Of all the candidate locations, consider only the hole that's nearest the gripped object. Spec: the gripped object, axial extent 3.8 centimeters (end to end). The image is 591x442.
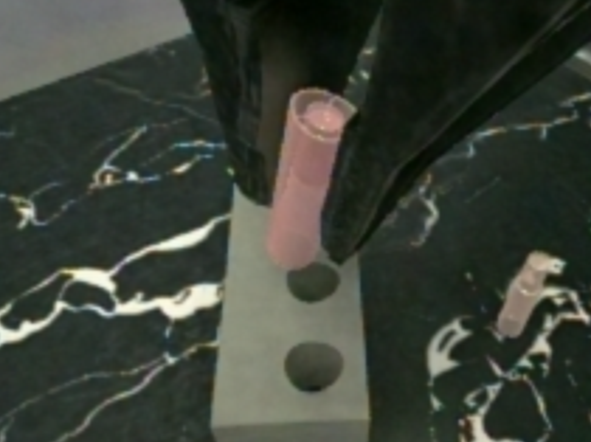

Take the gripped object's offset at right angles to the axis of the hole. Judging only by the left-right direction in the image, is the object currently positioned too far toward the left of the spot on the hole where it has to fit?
Yes
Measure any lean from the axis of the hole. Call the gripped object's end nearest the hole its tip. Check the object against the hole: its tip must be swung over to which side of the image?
Right
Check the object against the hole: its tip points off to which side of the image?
Left
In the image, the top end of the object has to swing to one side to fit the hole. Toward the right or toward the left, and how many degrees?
Toward the left, 12°
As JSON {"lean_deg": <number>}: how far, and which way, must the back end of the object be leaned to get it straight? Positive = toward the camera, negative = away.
{"lean_deg": -7}
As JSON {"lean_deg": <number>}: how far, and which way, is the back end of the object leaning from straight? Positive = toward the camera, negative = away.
{"lean_deg": 7}
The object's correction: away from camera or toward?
Away from the camera.
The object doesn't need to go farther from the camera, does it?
Yes, it does.
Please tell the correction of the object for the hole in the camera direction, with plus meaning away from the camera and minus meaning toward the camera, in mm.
+6 mm
